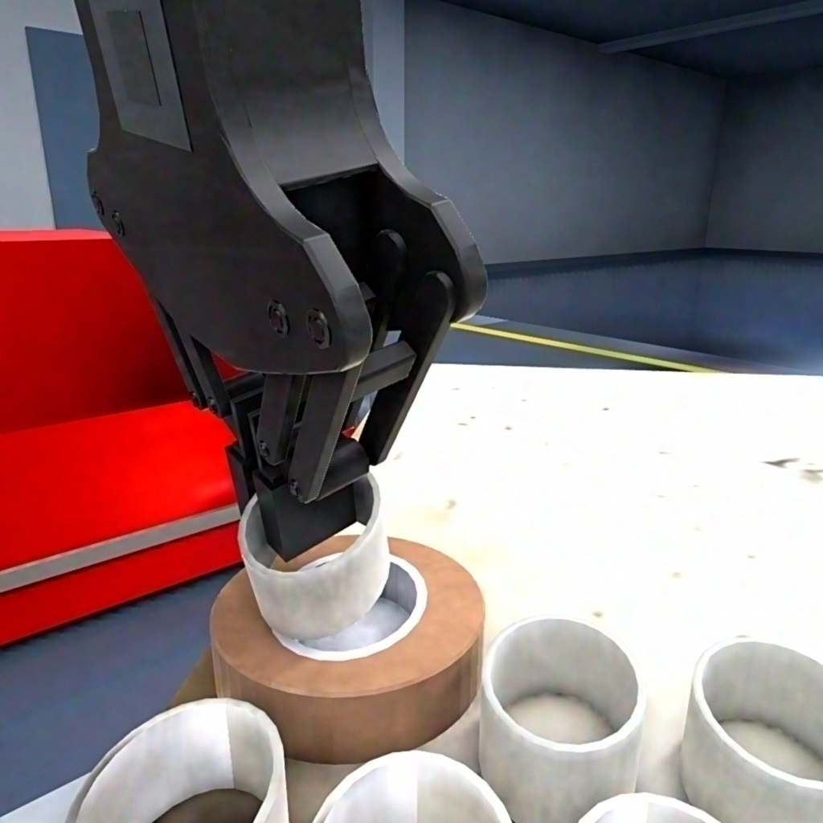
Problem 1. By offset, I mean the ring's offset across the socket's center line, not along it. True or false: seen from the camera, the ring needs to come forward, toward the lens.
True
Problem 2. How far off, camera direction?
3 mm too far from the camera.
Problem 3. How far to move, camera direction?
3 mm toward the camera.
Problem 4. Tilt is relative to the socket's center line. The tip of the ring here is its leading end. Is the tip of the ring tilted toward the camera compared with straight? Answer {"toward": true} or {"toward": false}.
{"toward": false}
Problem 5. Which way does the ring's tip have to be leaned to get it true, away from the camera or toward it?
Toward
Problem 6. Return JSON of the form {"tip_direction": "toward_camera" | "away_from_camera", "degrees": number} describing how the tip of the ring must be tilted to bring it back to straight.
{"tip_direction": "toward_camera", "degrees": 16}
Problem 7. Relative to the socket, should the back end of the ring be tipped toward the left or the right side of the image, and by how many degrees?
Toward the right side, 7 degrees
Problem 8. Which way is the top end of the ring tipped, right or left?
It's tipped left.
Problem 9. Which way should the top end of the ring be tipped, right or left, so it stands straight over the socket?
It should be tipped right.
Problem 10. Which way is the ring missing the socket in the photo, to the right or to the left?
It's missing it to the left.
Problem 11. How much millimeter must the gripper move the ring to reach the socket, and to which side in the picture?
5 mm to the right
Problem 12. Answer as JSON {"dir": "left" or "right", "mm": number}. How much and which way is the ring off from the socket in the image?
{"dir": "left", "mm": 5}
